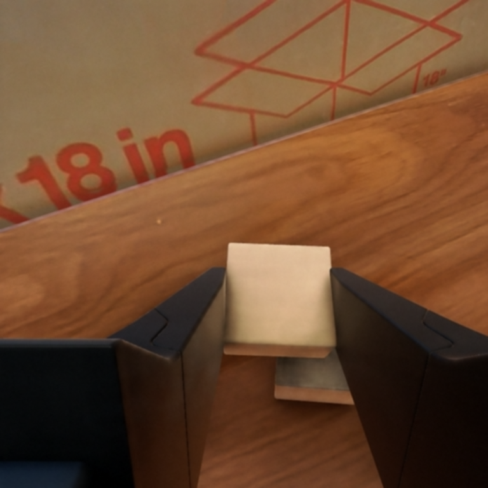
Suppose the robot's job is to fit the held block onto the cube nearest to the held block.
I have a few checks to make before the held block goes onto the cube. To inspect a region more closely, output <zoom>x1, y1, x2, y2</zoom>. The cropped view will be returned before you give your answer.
<zoom>150, 198, 440, 488</zoom>
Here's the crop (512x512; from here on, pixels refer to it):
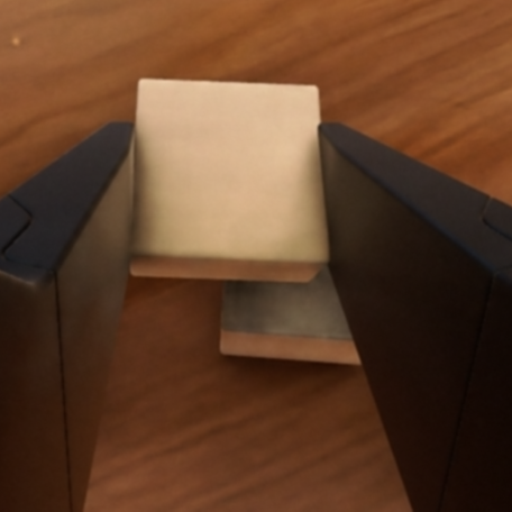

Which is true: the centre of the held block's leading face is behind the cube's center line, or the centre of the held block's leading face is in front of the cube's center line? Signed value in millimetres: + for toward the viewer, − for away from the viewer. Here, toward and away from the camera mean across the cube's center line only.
-3

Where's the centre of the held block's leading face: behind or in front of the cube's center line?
Behind

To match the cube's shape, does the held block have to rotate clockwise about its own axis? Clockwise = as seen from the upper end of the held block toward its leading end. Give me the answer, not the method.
Yes

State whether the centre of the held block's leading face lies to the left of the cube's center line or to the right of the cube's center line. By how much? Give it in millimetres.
Left, 17 mm

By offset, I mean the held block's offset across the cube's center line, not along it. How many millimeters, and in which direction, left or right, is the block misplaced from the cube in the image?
17 mm, left

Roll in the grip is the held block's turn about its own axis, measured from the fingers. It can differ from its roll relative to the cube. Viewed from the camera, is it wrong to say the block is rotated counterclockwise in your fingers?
Yes

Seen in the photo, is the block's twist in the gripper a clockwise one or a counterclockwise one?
It's a clockwise twist.

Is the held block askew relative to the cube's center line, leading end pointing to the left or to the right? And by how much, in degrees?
Left, 3.6°

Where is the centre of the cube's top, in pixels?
[307, 250]

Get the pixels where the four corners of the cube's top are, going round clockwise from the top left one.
[229, 166], [386, 177], [396, 347], [219, 330]

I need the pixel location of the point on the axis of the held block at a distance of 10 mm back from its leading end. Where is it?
[225, 176]

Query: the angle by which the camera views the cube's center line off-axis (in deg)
16.8°

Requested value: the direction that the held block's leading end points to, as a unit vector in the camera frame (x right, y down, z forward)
[-0.01, 0.45, 0.89]

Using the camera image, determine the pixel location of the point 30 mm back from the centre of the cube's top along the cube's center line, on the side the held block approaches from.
[336, 193]

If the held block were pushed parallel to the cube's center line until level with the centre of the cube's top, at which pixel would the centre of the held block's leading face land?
[219, 209]

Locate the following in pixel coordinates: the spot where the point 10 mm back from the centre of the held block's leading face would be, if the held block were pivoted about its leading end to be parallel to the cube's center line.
[221, 174]
